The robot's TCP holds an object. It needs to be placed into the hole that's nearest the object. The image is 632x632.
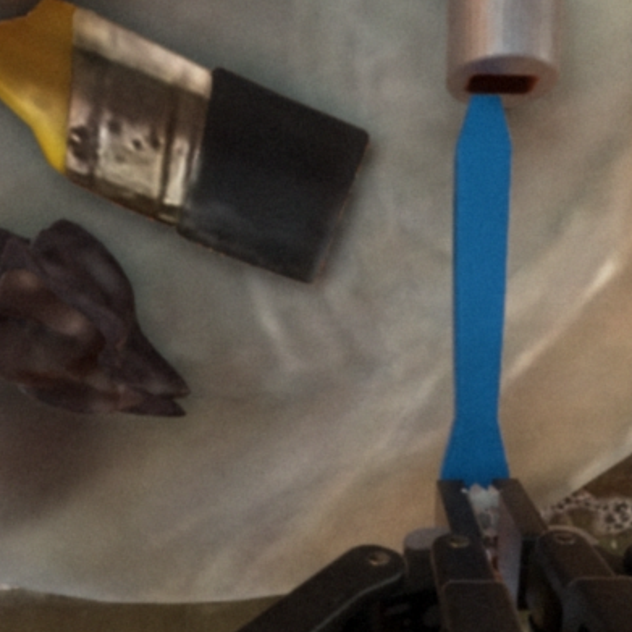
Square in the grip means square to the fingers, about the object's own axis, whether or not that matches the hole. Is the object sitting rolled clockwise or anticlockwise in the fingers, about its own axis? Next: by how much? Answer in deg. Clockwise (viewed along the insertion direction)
anticlockwise, 1°
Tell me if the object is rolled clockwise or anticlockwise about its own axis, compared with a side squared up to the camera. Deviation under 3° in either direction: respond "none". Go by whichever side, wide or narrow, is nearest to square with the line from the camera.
clockwise
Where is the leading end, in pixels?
(483, 99)
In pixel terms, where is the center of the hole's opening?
(501, 84)
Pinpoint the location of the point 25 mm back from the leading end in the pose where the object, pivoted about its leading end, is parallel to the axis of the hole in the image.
(481, 195)
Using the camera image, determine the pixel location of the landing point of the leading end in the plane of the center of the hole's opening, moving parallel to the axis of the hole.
(484, 89)
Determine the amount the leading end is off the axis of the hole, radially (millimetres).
5.0 mm
